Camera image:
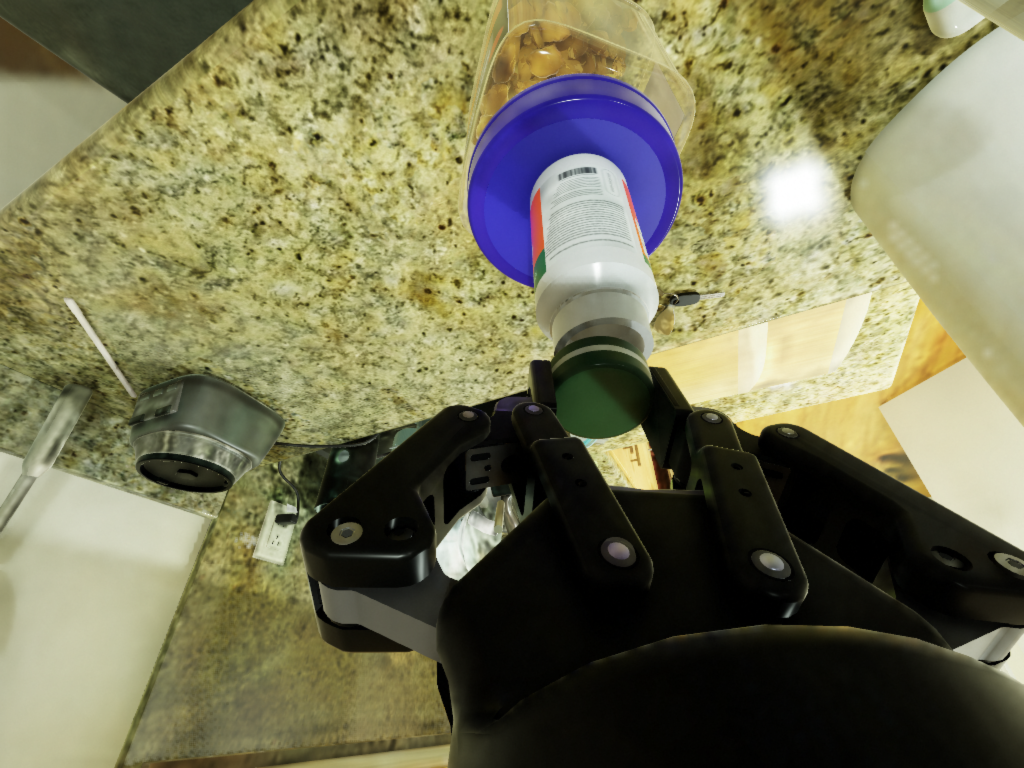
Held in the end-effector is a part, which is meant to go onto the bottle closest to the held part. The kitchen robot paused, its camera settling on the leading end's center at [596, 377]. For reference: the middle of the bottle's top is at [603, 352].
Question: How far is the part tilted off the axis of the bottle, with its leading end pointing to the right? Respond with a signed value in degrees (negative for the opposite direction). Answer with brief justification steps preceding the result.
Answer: Leading end at [596, 377]
10 mm back along its center line: [599, 395]
If it were straight, that would be at [599, 399]
The difference has a component of 0.0 px to the left
At about 2.8 px/mm, that's 0.0 / 2.8 = 0.0 mm
Its back end leans asin(0.0 / 10) = 0° that way
So: 0
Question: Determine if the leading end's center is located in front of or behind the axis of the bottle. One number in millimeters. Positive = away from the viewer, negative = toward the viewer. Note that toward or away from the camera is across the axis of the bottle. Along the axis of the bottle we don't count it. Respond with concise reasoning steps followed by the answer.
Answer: Leading end at [596, 377], bottle at [603, 352]
Gap along the axis ≈ 9.3 mm
Pushed straight on, it lands at [593, 358]
Its miss has a component of 4.7 px away from the viewer
Scale that way ≈ 1.62 px/mm
Offset = 4.7 / 1.62 = 2.9 mm
So: +2.9
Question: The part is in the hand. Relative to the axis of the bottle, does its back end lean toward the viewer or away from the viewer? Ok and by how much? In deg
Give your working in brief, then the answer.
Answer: Leading end at [596, 377]
10 mm back along its center line: [599, 395]
If it were straight, that would be at [599, 399]
The difference has a component of 3.4 px toward the viewer
At about 1.52 px/mm, that's 3.4 / 1.52 = 2.2 mm
Its back end leans asin(2.2 / 10) = 13° that way, so its leading end points away from the viewer
So: toward, 13°
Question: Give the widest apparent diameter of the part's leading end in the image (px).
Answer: 103 px
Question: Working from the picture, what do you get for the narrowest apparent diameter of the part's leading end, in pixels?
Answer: 76 px
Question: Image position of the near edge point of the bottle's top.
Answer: [598, 318]
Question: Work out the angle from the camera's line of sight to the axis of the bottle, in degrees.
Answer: 51°
